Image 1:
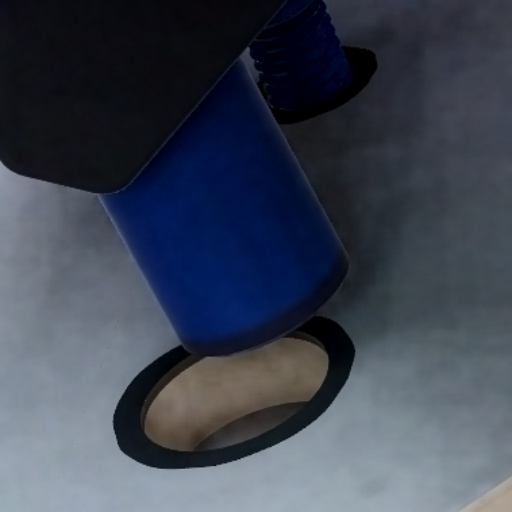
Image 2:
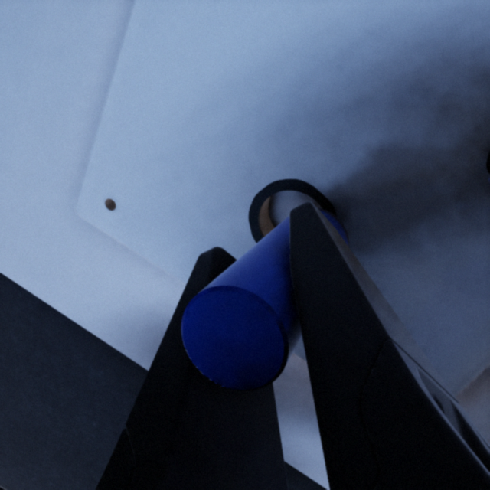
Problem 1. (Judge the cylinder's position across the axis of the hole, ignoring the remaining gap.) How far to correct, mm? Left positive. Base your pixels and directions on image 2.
6 mm

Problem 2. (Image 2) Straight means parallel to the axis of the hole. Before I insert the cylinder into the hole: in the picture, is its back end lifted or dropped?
Lifted

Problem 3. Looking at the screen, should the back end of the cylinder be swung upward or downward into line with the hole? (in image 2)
downward

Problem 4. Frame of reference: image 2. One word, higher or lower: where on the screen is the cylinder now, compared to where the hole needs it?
lower

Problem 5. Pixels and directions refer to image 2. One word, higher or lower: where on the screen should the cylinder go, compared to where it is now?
higher

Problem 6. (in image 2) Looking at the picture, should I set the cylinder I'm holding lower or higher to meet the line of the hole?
higher
